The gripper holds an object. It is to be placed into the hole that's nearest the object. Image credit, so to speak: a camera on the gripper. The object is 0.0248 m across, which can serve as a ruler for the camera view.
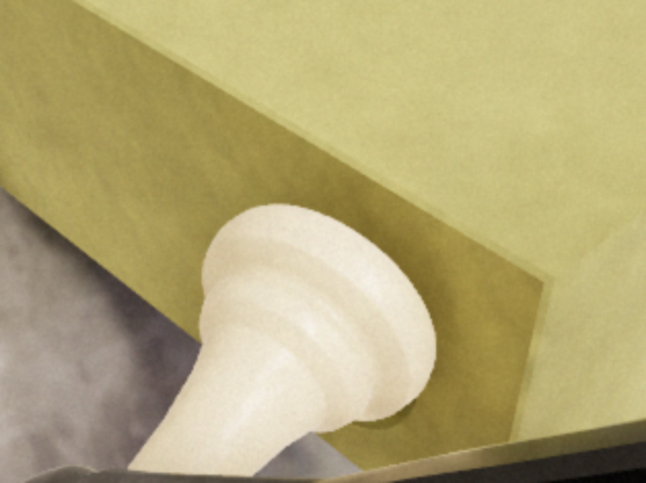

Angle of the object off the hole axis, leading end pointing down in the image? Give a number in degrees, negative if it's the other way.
-14

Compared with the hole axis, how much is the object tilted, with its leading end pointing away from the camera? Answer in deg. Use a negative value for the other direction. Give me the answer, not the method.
3

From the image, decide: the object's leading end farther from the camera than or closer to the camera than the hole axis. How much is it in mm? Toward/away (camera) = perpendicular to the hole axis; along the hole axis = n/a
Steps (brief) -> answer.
Leading end at (327,301), hole at (323,323)
Gap along the axis ≈ 6.1 mm
Pushed straight in, it lands at (371,271)
Its miss has a component of 68.6 px closer to the camera
Scale that way ≈ 5.19 px/mm
Offset = 68.6 / 5.19 = 13.2 mm
Final answer: closer, 13.2 mm

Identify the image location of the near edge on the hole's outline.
(383,283)

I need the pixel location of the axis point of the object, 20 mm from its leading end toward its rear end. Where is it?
(208,445)

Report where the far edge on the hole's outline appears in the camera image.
(275,356)

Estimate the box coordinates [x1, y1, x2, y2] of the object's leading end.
[224, 199, 440, 392]

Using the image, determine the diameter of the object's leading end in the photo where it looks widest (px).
254 px

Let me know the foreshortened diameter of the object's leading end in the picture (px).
140 px

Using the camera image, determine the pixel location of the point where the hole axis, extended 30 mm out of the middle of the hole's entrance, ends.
(109,471)

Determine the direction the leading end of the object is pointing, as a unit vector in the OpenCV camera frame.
[0.60, -0.69, 0.40]

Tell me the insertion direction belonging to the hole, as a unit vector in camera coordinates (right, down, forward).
[0.77, -0.52, 0.37]
